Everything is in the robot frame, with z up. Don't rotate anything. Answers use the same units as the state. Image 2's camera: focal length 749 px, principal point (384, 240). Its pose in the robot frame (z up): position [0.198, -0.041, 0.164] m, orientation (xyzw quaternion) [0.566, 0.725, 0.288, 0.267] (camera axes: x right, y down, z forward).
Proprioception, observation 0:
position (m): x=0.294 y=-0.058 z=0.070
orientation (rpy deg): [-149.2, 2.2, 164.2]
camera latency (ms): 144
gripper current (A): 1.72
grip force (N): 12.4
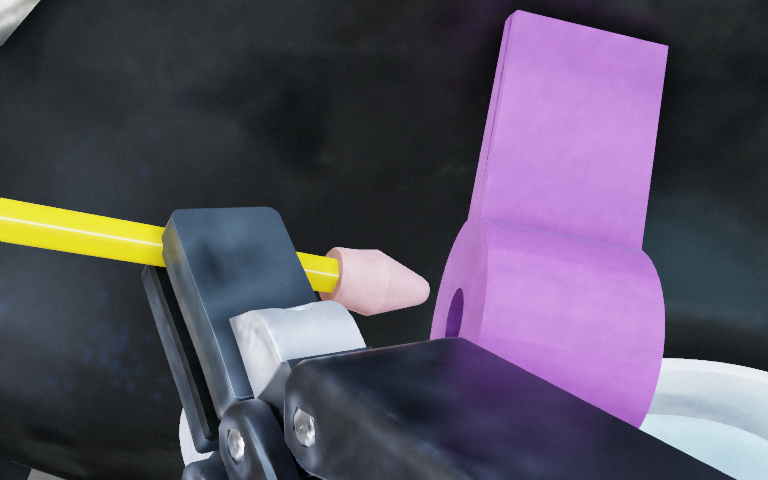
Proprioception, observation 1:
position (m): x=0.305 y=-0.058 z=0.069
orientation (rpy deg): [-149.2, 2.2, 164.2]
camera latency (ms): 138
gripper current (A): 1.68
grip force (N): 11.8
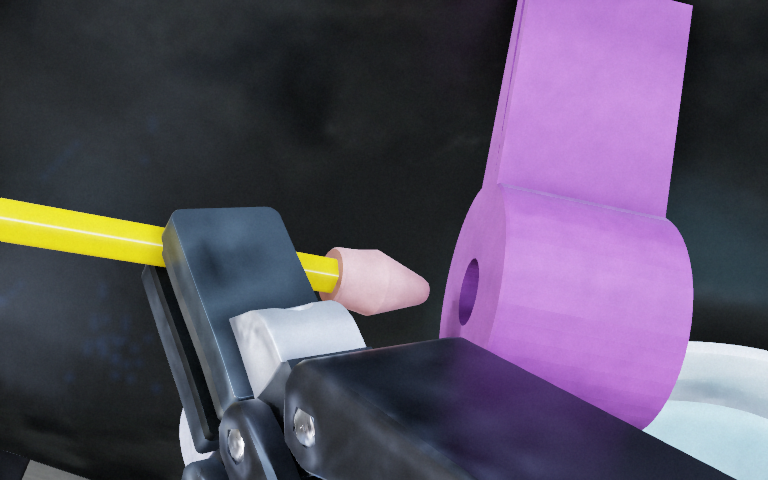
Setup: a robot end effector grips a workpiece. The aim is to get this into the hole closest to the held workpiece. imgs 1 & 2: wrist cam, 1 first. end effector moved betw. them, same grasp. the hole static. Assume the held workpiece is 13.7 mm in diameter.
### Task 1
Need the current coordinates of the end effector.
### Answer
x=0.305 y=-0.058 z=0.069

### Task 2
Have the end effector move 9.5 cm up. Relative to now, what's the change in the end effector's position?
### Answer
x=0.000 y=0.000 z=0.095

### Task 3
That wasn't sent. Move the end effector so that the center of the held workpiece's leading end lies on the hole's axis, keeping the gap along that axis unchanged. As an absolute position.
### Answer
x=0.304 y=-0.058 z=0.067

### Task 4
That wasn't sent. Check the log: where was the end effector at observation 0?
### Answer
x=0.294 y=-0.058 z=0.070
